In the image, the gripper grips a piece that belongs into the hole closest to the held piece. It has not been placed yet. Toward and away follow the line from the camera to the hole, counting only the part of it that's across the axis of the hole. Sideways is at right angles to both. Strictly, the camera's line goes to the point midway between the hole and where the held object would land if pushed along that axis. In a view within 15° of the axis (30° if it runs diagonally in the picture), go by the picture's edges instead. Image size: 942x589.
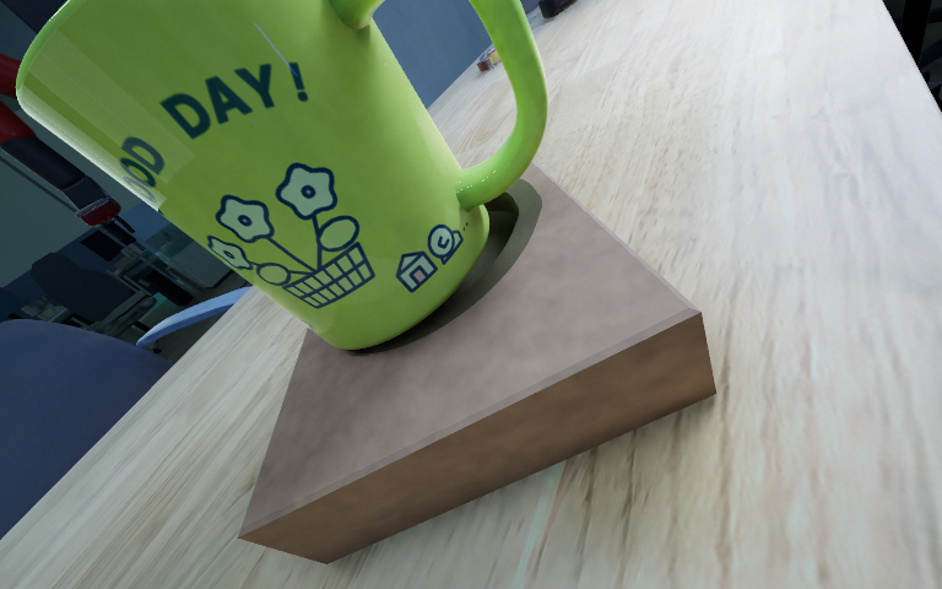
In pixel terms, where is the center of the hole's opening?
(426, 251)

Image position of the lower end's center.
(405, 268)

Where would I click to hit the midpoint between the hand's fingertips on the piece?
(294, 102)

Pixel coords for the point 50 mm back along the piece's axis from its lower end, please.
(314, 167)

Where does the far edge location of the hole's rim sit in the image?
(402, 225)

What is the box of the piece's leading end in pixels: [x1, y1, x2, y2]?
[328, 204, 491, 351]

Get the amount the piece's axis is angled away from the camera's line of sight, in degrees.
65°

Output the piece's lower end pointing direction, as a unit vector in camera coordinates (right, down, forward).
[0.50, 0.65, 0.57]

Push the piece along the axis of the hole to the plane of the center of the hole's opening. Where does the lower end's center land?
(409, 274)

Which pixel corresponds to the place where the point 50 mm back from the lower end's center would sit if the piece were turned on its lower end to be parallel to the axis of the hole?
(316, 165)

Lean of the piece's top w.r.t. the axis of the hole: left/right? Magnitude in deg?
left, 1°

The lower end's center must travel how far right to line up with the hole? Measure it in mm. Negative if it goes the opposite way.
12.1

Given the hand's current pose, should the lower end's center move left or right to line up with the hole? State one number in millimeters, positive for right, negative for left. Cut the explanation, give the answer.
12.1

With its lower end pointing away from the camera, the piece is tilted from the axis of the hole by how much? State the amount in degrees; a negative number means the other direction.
0

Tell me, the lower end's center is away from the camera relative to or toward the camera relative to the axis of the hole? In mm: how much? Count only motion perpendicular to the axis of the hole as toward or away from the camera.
toward, 7.2 mm

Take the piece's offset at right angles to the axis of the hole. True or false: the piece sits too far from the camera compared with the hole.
False
